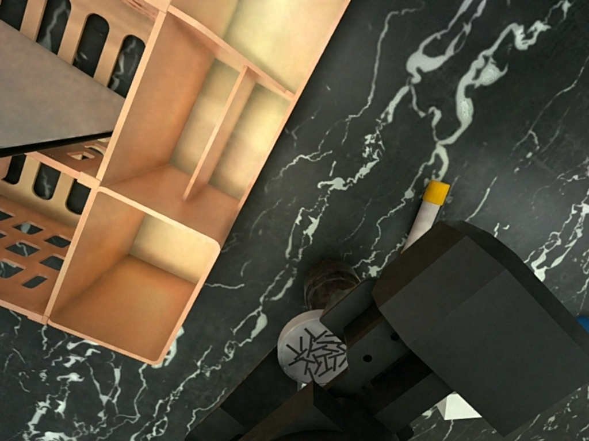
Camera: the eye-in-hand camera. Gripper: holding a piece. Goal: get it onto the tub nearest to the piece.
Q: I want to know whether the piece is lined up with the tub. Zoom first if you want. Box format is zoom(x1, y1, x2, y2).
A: zoom(220, 210, 410, 400)
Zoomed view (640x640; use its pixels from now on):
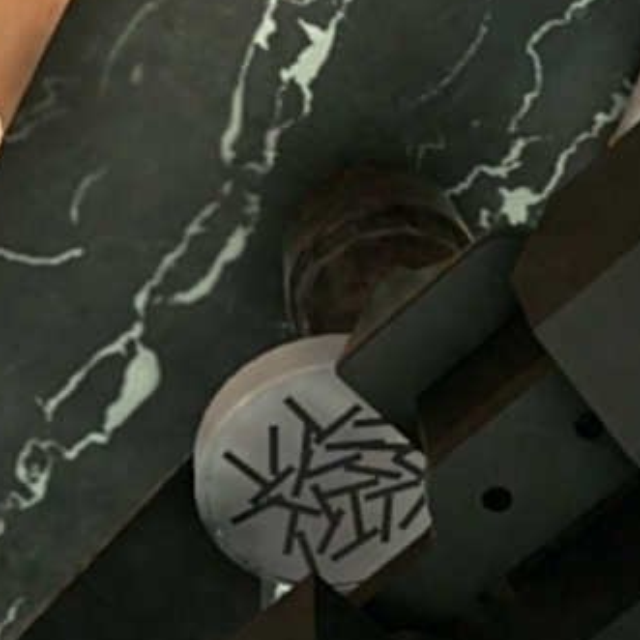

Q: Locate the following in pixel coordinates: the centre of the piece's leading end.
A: (332, 448)

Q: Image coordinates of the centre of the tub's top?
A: (392, 313)

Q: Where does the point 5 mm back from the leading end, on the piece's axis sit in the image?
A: (336, 470)

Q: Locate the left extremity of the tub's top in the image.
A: (298, 333)

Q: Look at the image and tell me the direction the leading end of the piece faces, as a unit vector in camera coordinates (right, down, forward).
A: [-0.06, -0.34, 0.94]

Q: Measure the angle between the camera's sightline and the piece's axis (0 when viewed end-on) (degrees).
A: 43

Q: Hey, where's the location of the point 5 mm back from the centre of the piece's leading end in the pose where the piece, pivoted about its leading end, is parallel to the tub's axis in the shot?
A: (336, 469)

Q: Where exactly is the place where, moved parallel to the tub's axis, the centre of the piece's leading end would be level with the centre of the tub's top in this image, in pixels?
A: (308, 299)

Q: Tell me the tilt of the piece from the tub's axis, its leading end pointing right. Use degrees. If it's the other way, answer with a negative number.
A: -1

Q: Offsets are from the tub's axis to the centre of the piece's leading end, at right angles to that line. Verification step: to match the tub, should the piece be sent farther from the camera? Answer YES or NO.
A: YES

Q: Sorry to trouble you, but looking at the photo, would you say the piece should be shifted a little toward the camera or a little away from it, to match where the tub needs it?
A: away

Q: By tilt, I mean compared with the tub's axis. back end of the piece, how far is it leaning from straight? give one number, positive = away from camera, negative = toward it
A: +3°

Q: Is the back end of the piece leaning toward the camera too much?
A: No

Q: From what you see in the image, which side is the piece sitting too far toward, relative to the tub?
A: The left

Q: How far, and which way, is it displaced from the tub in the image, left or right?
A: 17 mm left

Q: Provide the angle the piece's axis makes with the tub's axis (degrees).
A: 3
